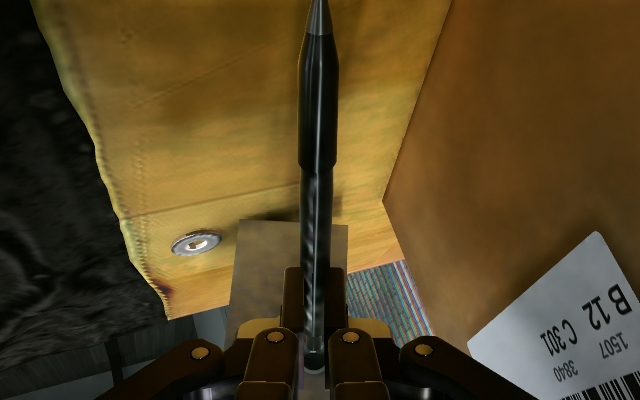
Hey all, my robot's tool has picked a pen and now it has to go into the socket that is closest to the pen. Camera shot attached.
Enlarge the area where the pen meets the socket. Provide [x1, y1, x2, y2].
[250, 280, 360, 390]
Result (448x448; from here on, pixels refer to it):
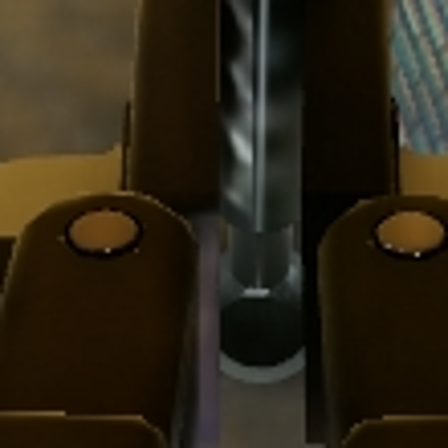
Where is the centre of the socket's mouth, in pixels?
(260, 311)
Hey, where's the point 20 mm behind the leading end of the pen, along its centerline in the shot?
(262, 142)
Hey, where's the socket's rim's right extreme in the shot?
(315, 311)
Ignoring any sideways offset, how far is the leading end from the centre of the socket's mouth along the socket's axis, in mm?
Hard to tell from nearly end-on: probably 0 to 10 mm. A side view would help.
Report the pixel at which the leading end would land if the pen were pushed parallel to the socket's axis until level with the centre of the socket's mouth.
(259, 267)
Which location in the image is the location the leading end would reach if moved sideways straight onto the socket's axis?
(260, 306)
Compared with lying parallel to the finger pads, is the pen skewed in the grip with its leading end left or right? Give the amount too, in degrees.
1° left
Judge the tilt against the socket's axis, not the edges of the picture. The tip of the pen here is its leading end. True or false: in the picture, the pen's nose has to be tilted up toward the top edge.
True
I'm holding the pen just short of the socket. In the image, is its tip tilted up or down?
Down
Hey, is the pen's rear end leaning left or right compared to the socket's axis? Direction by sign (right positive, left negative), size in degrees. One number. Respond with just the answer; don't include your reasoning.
0
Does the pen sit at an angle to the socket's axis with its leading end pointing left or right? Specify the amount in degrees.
0°
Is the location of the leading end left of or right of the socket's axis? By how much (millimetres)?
0.1 mm left
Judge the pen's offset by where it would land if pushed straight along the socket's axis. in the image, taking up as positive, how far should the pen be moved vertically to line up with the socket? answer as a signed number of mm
-4.2 mm
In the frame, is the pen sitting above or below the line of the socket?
Above
